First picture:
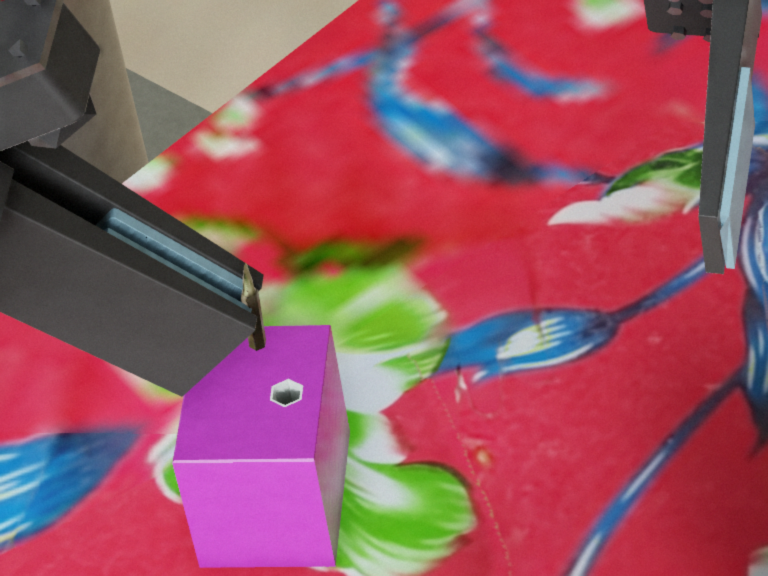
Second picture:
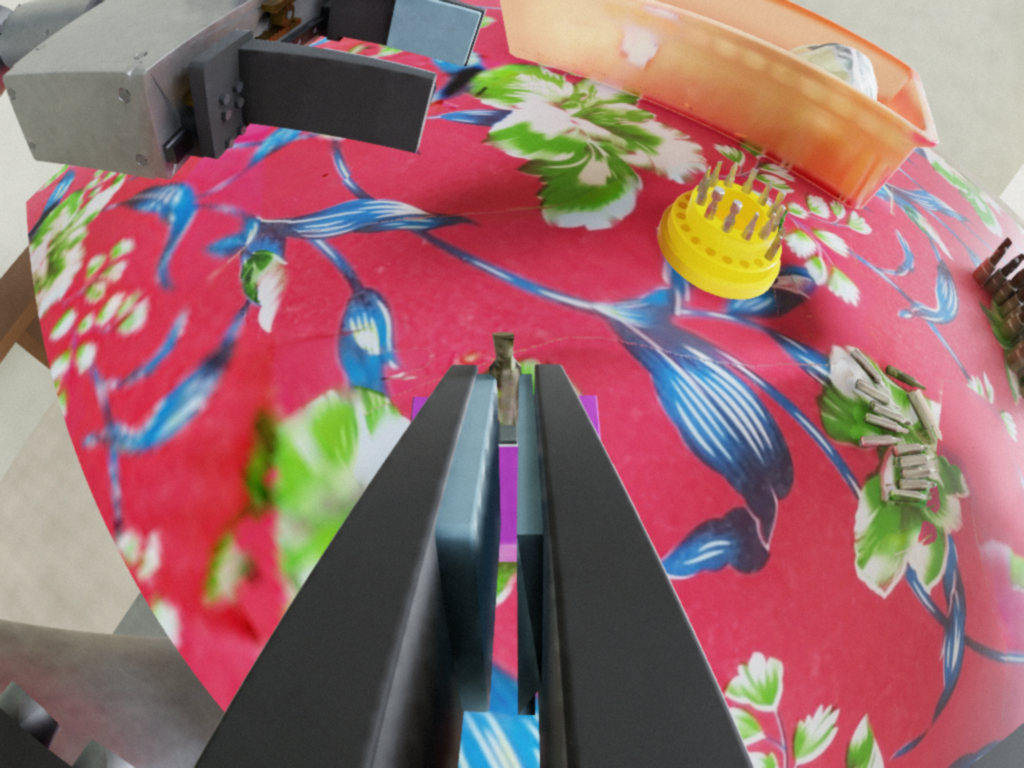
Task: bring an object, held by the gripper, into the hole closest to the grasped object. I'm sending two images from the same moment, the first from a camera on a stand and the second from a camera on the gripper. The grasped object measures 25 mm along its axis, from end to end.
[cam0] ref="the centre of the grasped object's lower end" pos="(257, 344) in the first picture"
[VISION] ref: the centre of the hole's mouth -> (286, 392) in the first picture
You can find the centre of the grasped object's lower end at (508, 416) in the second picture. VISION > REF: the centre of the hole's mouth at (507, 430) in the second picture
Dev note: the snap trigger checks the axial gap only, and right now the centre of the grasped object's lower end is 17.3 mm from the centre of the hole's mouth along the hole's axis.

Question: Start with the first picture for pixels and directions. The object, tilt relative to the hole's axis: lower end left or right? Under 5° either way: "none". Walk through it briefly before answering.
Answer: Lower end at (257, 344)
20 mm back along its center line: (247, 282)
If it were straight, that would be at (244, 283)
The difference has a component of 2.9 px right
At about 4.51 px/mm, that's 2.9 / 4.51 = 0.6 mm
Its tail end leans asin(0.6 / 20) = 2° that way, so its lower end points left
So: none

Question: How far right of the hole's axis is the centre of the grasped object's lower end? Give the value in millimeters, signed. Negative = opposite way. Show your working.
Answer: Lower end at (257, 344), hole at (286, 392)
Gap along the axis ≈ 17.3 mm
Pushed straight in, it lands at (268, 394)
Its miss has a component of 17.9 px left
Scale that way ≈ 4.32 px/mm
Offset = 17.9 / 4.32 = 4.1 mm
So: -4.1
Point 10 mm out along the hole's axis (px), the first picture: (280, 364)
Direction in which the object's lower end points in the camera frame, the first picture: [0.08, 0.70, 0.71]
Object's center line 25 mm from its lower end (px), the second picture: (503, 333)
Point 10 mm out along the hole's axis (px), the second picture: (506, 411)
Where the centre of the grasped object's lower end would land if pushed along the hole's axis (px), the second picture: (509, 448)
